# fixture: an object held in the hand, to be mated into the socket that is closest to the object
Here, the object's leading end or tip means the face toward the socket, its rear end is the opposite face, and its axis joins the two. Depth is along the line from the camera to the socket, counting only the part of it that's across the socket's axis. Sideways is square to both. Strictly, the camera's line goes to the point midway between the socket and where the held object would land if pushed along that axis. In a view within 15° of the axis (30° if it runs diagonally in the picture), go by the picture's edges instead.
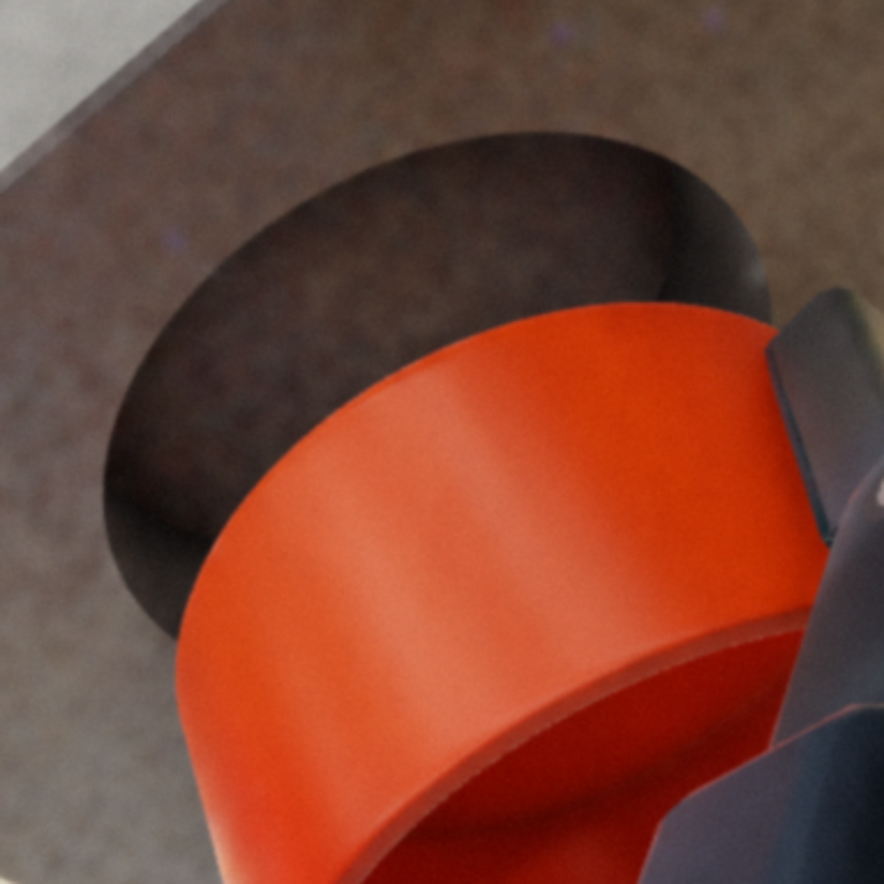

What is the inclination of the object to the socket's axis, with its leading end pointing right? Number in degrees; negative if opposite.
0.8
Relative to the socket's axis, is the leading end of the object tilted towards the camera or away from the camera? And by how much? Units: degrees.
1.2° away
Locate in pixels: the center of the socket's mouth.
(450, 441)
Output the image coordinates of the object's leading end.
(527, 589)
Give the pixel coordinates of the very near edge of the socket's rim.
(314, 194)
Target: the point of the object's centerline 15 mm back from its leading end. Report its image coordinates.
(598, 725)
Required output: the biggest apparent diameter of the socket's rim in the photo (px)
715
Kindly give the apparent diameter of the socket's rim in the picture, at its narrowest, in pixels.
490
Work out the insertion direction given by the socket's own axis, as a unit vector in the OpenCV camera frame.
[-0.32, -0.67, 0.67]
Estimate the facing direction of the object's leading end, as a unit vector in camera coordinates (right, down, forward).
[-0.30, -0.67, 0.68]
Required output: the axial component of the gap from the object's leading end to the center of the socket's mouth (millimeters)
17.8
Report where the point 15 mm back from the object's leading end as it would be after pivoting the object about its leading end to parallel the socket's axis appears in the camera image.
(602, 726)
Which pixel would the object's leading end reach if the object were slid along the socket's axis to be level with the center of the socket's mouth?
(449, 450)
